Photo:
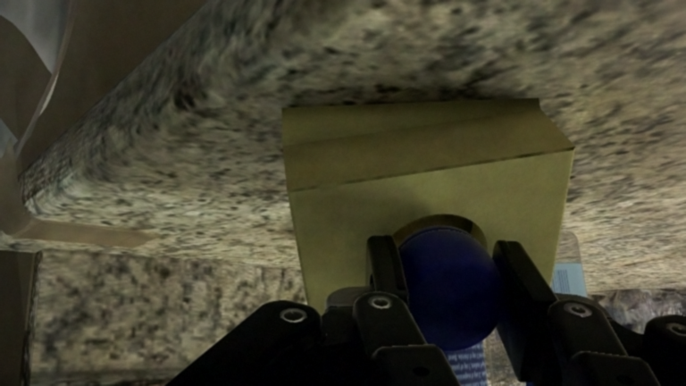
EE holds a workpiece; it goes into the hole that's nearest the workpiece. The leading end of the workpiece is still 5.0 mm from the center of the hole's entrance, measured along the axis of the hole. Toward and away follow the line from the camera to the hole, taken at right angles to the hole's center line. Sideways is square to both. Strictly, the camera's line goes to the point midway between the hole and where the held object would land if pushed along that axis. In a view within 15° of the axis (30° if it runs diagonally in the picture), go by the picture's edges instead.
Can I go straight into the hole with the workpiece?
No. Tilt the workpiece's rear end 18° further from the camera, pivoting on its leading end. Then push it straight in.

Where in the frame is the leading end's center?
x=436, y=269

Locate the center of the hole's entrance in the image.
x=432, y=258

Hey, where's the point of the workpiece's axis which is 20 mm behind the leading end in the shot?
x=449, y=302

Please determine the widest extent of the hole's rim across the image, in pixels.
112 px

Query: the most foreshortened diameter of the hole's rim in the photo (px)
80 px

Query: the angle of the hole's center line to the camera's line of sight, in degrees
45°

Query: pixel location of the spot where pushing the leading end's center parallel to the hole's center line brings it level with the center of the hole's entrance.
x=432, y=258

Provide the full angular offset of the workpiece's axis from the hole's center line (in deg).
18°
